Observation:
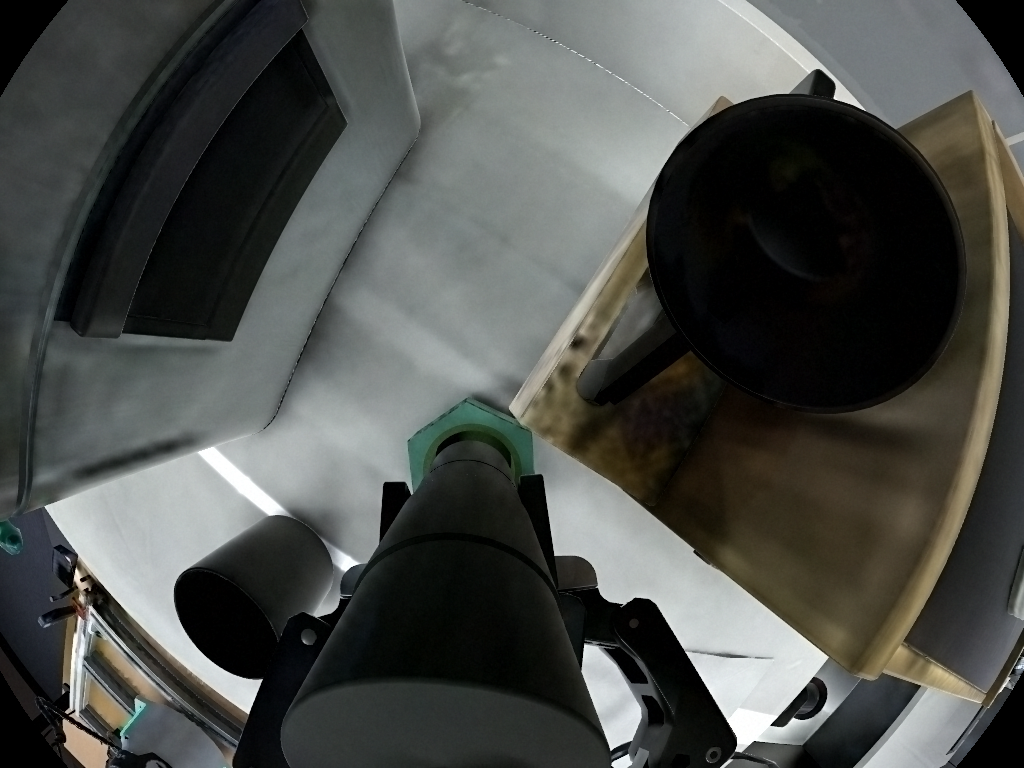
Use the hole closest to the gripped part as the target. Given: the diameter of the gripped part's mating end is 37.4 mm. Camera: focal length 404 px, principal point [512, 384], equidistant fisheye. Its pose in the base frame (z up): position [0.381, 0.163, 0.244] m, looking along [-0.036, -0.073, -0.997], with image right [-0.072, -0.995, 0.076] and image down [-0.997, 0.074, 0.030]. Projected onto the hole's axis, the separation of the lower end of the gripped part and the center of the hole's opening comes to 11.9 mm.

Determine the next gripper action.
It's lined up and straight, so guide it straight in.
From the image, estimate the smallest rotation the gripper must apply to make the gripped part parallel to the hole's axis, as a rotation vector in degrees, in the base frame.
[0, -2, 0]
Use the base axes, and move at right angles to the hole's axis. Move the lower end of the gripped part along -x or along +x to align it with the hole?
+x
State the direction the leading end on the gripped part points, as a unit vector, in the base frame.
[-0.03, 0.00, -1.00]
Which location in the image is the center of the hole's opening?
[472, 472]
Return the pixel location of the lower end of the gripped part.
[470, 481]
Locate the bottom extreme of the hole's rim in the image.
[473, 512]
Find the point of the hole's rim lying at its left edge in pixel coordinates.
[429, 472]
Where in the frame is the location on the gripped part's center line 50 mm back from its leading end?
[466, 517]
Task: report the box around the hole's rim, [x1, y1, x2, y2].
[429, 430, 515, 512]
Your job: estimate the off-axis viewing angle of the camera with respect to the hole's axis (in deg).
14°
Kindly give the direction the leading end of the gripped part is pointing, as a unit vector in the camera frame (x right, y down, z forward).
[-0.08, 0.00, 1.00]
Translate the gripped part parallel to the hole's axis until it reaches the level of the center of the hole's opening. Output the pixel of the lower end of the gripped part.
[470, 474]
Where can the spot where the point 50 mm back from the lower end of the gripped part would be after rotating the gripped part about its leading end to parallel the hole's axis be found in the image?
[466, 520]
